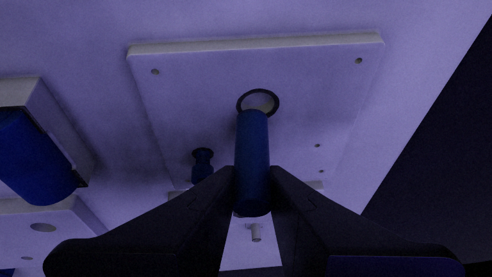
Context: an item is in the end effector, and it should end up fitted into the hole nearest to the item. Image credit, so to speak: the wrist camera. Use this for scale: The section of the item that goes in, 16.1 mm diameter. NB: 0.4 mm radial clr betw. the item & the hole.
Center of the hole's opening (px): (257, 105)
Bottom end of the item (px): (251, 119)
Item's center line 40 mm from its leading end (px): (251, 188)
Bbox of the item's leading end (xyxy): [236, 108, 267, 129]
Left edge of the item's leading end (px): (236, 120)
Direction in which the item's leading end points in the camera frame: [0.02, -0.76, 0.65]
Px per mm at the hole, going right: 2.0
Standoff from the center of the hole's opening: 4.7 mm
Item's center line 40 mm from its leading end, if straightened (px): (260, 188)
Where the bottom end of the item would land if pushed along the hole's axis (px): (251, 112)
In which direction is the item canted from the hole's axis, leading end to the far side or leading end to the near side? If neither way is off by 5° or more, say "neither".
neither
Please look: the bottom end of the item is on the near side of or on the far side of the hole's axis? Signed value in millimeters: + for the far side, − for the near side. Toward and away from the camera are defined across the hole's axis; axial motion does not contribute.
4.7
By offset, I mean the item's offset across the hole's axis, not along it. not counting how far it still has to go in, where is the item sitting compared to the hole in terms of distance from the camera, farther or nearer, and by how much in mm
farther, 4.7 mm
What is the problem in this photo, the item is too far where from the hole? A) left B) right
A
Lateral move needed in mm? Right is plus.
3.9 mm
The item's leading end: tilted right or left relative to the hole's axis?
Right
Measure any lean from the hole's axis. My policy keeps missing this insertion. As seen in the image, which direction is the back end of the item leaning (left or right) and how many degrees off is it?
Left, 5.4 degrees
